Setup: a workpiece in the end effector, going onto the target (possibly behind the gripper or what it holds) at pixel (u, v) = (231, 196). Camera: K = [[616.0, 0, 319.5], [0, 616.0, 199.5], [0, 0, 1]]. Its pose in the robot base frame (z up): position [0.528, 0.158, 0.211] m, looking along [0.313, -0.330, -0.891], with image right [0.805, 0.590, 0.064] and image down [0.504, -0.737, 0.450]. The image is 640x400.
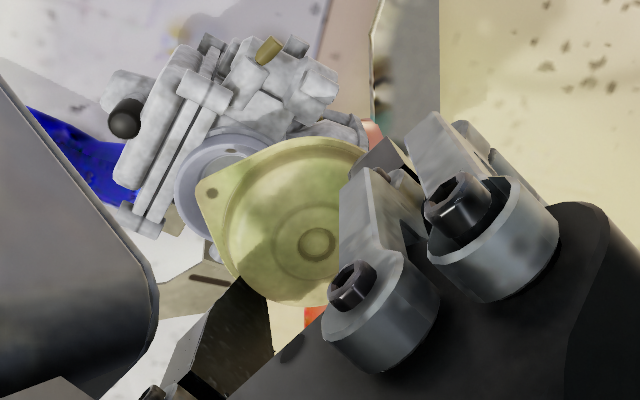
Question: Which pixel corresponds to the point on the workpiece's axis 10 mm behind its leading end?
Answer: (315, 241)

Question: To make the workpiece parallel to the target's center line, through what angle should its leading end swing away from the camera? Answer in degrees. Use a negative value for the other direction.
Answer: -2

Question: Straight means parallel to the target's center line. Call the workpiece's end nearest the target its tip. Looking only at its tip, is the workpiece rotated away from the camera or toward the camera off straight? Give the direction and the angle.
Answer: Away from the camera, 2°

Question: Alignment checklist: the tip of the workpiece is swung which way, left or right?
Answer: left

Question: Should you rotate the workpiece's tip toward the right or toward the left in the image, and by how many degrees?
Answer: Toward the right, 7°

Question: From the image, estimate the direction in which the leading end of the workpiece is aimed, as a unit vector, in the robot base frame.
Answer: [-0.08, -0.10, -0.99]

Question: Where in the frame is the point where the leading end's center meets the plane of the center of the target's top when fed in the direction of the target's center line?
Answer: (306, 202)

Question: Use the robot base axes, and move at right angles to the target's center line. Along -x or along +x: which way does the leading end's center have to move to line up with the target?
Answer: -x

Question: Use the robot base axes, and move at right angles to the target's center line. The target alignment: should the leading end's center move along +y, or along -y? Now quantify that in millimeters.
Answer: -y, 11 mm

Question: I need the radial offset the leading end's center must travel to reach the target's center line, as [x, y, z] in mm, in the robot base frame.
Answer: [-19.5, -11.0, 0.0]

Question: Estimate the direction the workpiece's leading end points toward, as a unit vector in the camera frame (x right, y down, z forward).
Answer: [-0.18, -0.41, 0.89]

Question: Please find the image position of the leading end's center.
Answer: (309, 224)

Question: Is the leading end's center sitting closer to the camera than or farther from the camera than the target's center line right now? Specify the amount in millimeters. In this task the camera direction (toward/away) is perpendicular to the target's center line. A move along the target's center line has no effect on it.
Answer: farther, 1 mm

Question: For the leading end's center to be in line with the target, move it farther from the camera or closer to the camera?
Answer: closer
